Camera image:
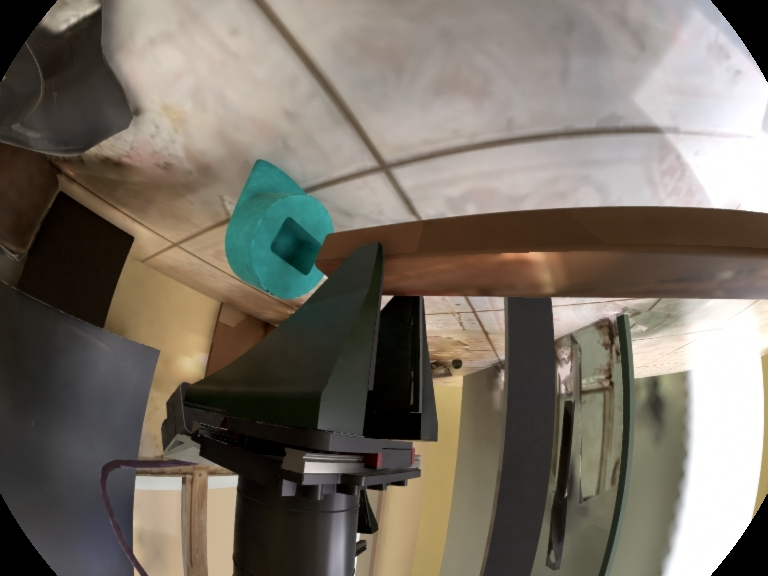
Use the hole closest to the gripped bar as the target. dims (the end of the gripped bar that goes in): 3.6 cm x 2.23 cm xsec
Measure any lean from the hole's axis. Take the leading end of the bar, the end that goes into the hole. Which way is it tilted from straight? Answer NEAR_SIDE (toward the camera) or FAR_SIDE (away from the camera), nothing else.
FAR_SIDE

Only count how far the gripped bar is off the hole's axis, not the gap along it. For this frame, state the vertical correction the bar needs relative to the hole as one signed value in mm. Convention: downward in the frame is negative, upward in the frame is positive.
+4.2 mm

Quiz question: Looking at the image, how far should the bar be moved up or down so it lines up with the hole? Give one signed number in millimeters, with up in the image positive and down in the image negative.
+4.2 mm

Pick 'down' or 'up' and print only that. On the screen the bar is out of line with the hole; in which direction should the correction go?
up

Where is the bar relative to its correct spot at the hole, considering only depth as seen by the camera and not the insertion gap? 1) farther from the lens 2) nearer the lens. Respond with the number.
1

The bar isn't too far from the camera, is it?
Yes, it is.

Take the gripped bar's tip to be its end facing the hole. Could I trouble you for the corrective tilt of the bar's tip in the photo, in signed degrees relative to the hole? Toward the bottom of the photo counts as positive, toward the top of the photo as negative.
-13°

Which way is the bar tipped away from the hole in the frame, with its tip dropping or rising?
dropping

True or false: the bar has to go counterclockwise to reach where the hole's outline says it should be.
True.

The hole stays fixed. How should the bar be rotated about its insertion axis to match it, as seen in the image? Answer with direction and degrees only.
counterclockwise 4 degrees

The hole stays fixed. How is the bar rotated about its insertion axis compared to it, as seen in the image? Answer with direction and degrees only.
clockwise 4 degrees
